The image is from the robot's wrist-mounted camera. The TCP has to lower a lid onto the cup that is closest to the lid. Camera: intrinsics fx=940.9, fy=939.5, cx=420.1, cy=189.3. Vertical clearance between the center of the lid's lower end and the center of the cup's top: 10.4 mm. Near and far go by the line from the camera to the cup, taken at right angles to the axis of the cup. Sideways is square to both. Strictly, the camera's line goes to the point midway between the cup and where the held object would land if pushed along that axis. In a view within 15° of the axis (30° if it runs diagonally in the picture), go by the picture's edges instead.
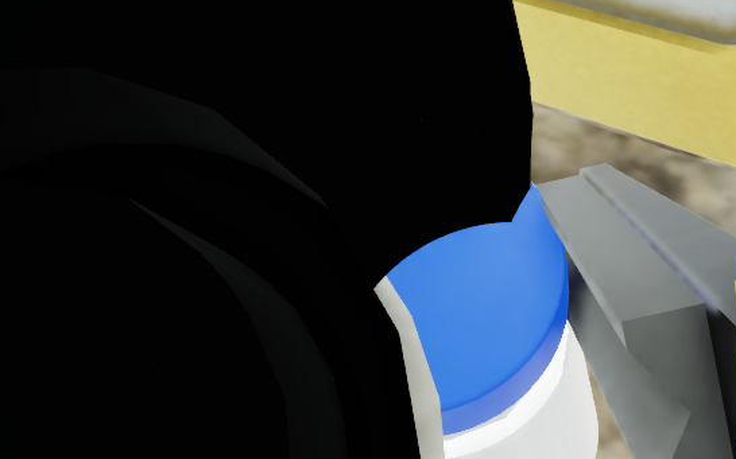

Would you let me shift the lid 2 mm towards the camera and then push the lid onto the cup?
Not yet. Swing the lid's rear end 5° left and 4° away from the camera, pivoting on its leading end. Then make that move, and guide it straight on.
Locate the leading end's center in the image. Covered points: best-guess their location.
(422, 294)
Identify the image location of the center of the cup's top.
(442, 330)
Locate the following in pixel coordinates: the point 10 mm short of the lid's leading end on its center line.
(411, 266)
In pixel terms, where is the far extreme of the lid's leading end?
(360, 191)
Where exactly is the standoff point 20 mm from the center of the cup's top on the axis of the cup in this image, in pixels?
(409, 275)
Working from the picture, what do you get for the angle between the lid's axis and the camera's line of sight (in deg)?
27
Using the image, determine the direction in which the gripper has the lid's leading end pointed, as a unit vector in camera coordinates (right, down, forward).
[0.16, 0.52, 0.84]
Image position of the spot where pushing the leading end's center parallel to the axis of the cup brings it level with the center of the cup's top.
(438, 322)
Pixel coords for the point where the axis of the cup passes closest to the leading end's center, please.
(426, 303)
